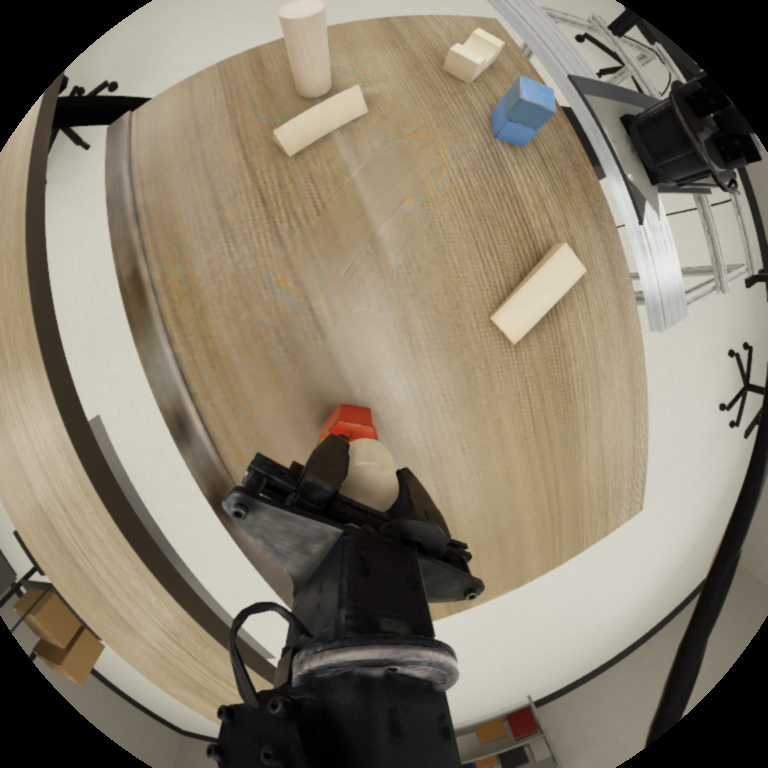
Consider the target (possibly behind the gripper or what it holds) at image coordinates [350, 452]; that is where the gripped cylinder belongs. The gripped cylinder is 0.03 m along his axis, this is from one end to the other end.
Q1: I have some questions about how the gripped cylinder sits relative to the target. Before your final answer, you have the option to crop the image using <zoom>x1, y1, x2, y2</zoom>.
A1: <zoom>270, 380, 440, 550</zoom>
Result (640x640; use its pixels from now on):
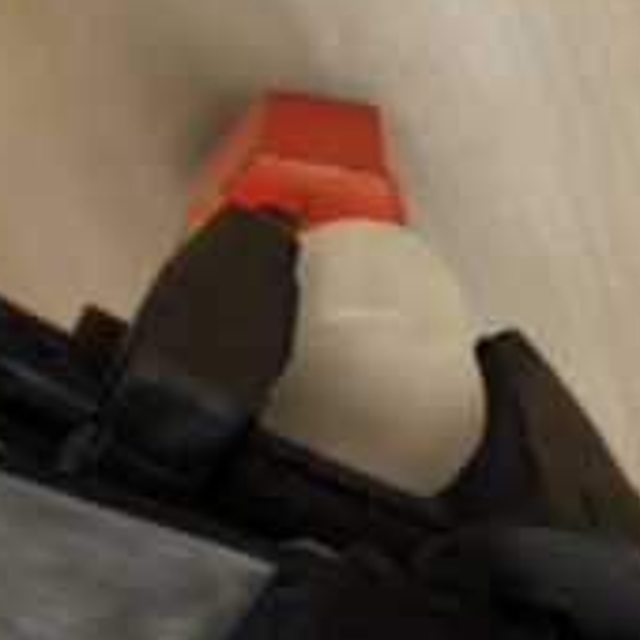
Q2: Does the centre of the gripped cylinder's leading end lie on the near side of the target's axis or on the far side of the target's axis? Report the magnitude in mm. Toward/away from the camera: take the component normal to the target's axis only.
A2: 3.1 mm to the near side
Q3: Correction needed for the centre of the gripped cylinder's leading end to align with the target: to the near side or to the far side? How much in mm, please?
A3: 3.1 mm to the far side
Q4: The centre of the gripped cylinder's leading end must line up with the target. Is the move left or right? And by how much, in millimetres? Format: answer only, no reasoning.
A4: 8.5 mm left
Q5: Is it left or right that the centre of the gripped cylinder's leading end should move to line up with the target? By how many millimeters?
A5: 8.5 mm left
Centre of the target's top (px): (301, 271)
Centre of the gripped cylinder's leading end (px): (357, 312)
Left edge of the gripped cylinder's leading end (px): (255, 312)
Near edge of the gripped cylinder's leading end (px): (357, 217)
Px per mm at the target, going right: 6.2
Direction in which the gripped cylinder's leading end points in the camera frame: [-0.09, -0.20, 0.98]
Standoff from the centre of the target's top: 21.9 mm
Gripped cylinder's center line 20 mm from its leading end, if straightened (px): (361, 378)
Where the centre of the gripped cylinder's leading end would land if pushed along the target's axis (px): (353, 253)
